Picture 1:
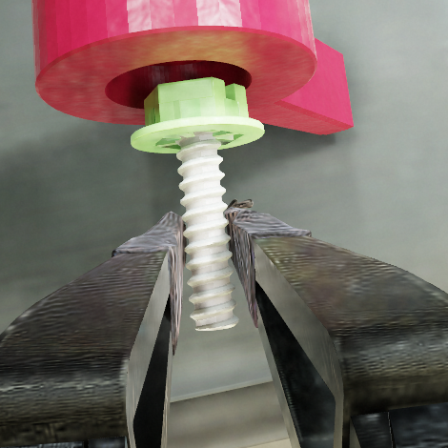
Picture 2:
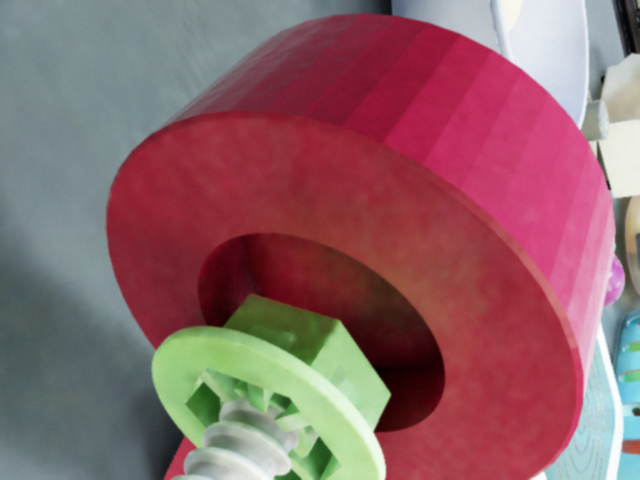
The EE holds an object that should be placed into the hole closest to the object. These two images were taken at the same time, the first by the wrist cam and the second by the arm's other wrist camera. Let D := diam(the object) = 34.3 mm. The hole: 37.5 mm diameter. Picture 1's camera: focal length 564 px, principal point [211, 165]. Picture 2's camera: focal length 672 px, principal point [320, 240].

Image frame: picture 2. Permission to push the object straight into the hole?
Not yet. Move the object 5 mm toward the camera. Then guide it straight in.
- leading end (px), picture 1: [193, 92]
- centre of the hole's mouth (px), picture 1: [179, 88]
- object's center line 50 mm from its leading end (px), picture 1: [211, 287]
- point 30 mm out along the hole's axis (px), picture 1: [190, 204]
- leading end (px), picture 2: [304, 362]
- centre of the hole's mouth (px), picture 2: [313, 341]
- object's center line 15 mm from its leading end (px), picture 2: [250, 446]
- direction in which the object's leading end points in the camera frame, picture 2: [0.45, -0.60, 0.66]
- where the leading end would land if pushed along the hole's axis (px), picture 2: [306, 359]
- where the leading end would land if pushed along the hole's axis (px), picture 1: [193, 90]
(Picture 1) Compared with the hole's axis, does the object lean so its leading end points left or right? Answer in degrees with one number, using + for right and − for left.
0
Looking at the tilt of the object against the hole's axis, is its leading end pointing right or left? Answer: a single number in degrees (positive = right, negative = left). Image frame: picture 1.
0
